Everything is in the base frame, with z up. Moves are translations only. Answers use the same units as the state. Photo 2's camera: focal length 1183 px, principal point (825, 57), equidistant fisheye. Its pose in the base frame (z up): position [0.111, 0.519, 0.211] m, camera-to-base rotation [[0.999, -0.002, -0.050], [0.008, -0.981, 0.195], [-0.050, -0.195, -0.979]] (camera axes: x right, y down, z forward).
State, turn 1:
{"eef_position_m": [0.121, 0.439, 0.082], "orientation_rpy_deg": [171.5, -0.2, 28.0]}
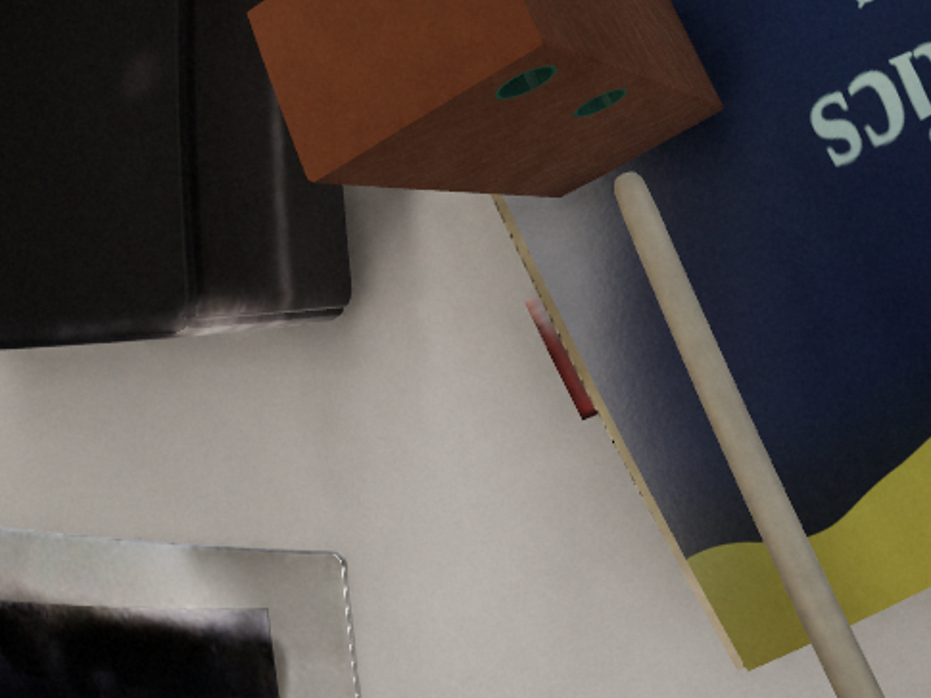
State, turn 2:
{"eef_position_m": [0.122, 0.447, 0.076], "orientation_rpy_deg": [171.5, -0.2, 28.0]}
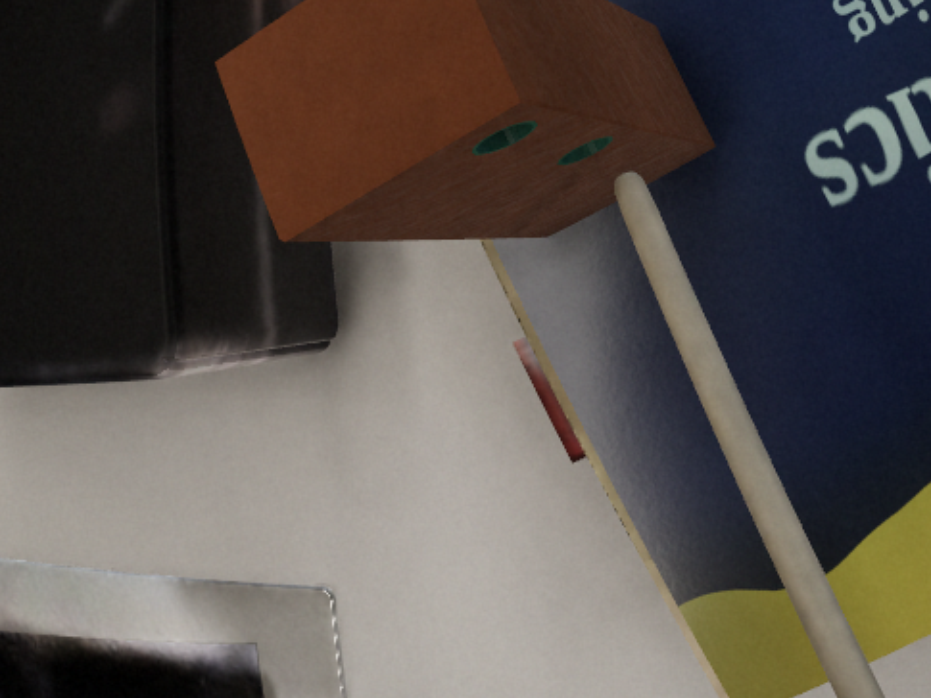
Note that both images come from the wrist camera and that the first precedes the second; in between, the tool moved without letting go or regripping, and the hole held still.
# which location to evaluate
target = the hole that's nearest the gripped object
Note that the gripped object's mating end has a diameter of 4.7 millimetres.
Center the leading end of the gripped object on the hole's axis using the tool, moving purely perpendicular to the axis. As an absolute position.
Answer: [0.119, 0.445, 0.077]
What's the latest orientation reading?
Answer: [171.5, -0.2, 28.0]
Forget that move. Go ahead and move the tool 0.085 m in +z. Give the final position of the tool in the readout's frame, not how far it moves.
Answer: [0.122, 0.447, 0.161]
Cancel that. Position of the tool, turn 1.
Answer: [0.121, 0.439, 0.082]
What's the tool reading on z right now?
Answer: 0.076
